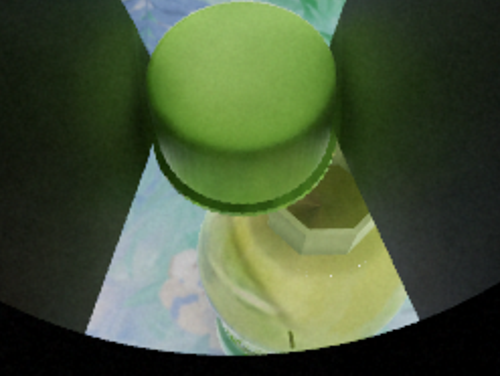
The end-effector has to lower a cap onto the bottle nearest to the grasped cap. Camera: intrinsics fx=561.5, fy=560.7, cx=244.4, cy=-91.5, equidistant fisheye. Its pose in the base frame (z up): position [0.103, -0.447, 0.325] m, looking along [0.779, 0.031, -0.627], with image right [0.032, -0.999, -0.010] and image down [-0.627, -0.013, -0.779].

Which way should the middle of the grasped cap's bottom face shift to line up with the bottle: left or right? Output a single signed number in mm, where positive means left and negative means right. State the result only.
-17.6
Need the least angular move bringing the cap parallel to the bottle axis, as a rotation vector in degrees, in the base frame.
[1, -1, 0]
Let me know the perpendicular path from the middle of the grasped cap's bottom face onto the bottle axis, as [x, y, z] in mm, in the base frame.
[0.0, -17.7, 0.0]
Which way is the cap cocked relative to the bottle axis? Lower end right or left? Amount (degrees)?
right, 1°
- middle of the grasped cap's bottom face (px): (244, 131)
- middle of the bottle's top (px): (329, 181)
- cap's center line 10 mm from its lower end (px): (242, 102)
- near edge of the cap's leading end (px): (227, 216)
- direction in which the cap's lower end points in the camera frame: [0.03, 0.79, 0.61]
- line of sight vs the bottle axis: 24°
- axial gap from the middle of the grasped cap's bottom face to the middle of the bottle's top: 22.7 mm
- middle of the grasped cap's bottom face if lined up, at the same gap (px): (344, 131)
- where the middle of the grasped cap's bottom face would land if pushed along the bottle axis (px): (245, 181)
